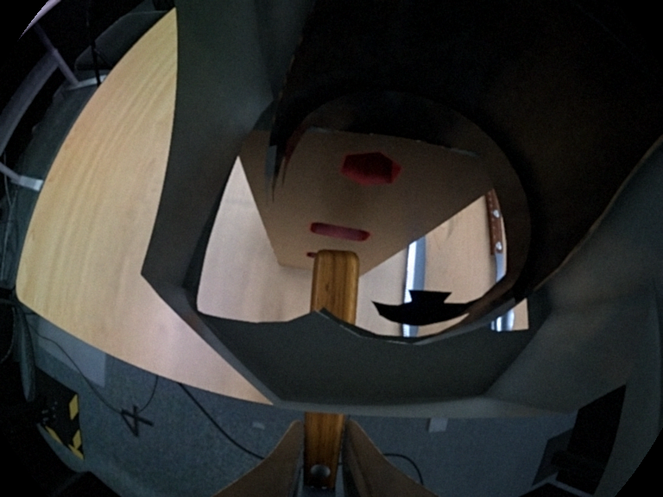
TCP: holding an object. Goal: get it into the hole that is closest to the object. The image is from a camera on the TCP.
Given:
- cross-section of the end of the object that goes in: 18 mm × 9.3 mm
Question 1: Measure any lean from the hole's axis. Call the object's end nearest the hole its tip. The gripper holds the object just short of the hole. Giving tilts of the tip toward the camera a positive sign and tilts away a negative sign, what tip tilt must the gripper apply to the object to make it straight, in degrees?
+2°
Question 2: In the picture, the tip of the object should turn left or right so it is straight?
right
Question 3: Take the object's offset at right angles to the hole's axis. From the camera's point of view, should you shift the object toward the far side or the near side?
The near side
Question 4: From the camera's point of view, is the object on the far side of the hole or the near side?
The far side
